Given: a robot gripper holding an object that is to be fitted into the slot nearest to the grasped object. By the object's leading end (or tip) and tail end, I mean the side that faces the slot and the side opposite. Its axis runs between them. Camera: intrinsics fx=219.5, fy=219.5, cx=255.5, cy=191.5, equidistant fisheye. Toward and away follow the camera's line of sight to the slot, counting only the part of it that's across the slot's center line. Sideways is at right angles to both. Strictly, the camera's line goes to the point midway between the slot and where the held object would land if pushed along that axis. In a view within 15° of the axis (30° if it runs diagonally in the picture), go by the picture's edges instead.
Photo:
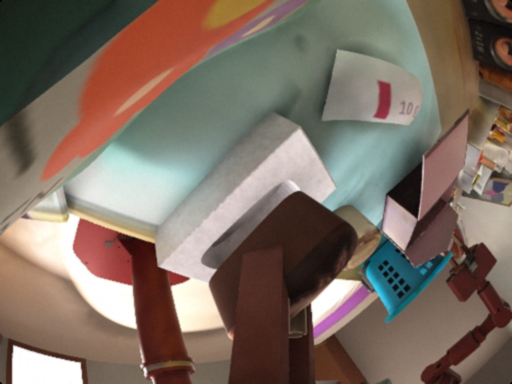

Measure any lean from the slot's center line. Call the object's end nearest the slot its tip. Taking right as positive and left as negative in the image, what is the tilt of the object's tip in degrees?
-4°
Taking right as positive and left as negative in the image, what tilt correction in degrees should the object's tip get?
4°
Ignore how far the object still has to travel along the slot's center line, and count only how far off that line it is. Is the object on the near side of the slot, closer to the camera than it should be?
Yes
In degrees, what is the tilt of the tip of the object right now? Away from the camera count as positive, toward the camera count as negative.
+9°
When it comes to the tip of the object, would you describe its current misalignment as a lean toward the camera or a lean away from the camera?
Away
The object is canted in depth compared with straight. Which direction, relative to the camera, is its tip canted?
Away from the camera
